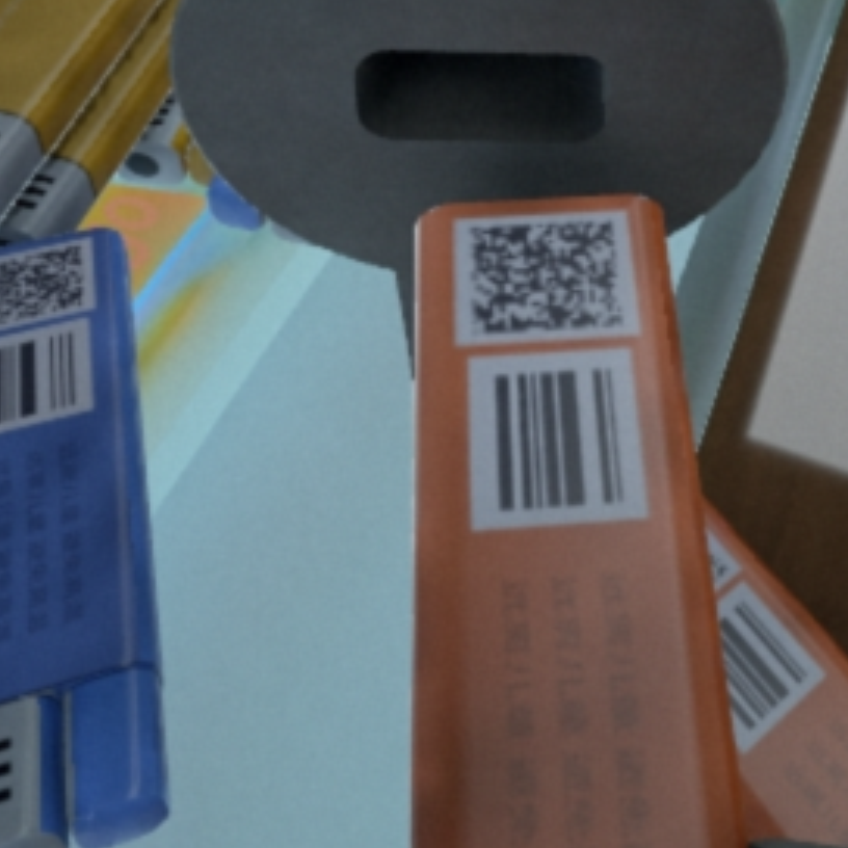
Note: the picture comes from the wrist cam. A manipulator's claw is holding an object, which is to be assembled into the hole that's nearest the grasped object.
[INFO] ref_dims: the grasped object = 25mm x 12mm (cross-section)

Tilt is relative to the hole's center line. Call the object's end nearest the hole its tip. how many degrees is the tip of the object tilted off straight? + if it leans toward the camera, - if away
+7°
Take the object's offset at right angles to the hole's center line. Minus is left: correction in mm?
-6 mm
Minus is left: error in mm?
6 mm
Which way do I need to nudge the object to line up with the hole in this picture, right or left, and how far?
Left, 6 mm
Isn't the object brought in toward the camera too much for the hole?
No
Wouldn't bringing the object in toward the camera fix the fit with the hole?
Yes
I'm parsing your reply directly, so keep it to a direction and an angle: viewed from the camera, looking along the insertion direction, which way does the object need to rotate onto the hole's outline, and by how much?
clockwise 2°
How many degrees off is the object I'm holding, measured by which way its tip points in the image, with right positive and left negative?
-3°
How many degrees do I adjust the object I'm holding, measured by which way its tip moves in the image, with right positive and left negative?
3°
